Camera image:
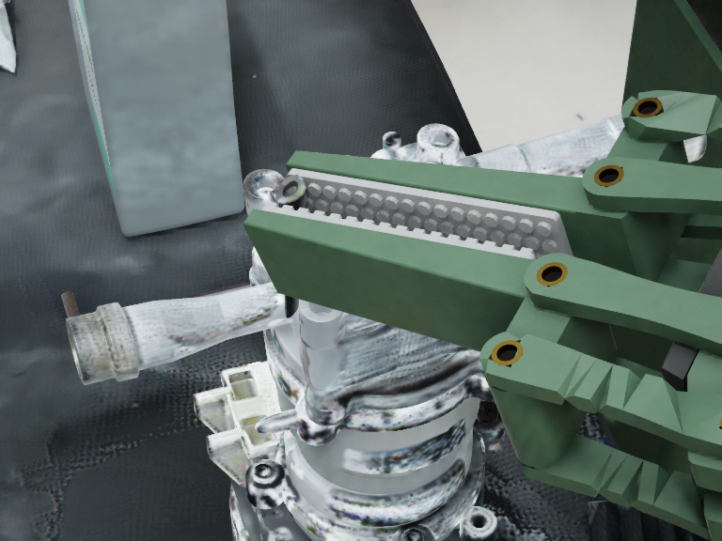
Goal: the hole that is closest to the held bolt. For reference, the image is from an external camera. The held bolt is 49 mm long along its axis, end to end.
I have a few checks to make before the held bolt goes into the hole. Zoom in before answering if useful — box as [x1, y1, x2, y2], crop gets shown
[210, 250, 360, 400]
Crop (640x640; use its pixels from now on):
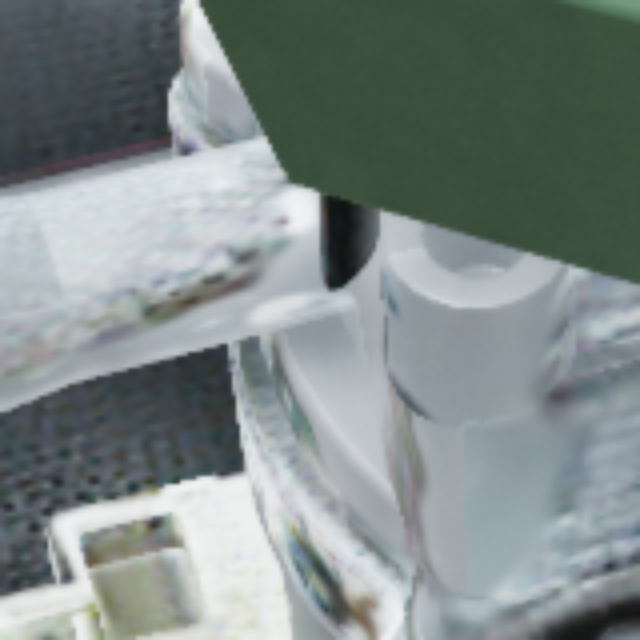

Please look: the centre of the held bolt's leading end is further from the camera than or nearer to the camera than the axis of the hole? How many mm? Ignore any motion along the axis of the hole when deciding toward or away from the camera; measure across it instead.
8.8 mm nearer

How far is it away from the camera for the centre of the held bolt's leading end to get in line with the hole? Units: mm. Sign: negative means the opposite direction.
8.8

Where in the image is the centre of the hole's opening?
(477, 231)

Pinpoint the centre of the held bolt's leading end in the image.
(351, 258)

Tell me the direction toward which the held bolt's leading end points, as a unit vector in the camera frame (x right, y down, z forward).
[-0.03, 0.56, 0.82]

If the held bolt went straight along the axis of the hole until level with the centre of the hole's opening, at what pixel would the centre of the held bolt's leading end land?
(357, 353)
